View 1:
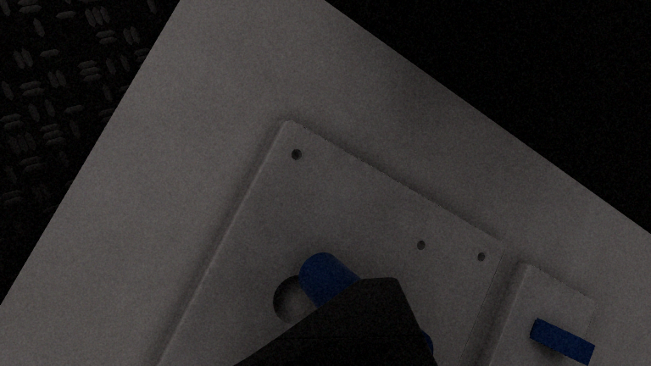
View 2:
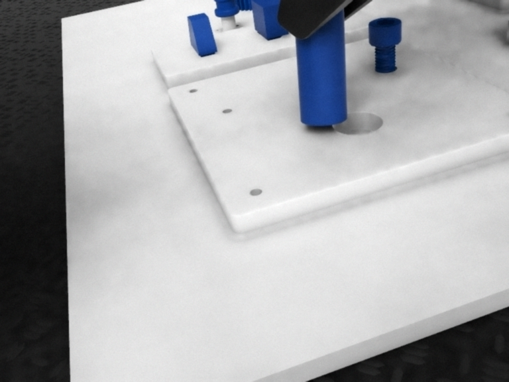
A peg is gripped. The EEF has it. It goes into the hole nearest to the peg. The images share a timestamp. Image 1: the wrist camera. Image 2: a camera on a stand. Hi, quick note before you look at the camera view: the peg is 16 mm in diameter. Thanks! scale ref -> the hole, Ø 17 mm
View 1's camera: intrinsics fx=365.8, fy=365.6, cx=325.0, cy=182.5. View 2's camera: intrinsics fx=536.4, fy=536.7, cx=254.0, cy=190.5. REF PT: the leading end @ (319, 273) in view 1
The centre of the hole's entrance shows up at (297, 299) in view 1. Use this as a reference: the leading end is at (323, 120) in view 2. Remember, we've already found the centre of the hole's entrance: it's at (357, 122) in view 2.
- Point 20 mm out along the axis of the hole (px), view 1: (314, 321)
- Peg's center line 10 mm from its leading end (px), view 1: (332, 286)
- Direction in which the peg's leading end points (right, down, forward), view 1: [-0.43, -0.20, 0.88]
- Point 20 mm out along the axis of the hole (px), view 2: (355, 67)
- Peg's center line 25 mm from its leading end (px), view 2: (320, 45)
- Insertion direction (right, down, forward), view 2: [0.14, 0.83, 0.54]
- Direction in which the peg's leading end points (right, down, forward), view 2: [0.09, 0.93, 0.35]
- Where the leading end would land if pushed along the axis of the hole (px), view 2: (324, 129)
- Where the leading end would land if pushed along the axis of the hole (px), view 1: (316, 271)
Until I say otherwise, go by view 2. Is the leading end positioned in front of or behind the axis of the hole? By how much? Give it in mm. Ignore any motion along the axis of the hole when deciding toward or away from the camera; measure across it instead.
In front, 3.2 mm
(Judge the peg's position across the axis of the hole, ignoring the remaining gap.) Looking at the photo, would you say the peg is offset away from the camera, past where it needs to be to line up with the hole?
No
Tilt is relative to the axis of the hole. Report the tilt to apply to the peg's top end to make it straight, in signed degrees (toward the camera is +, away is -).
+13°
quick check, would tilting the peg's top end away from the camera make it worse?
yes
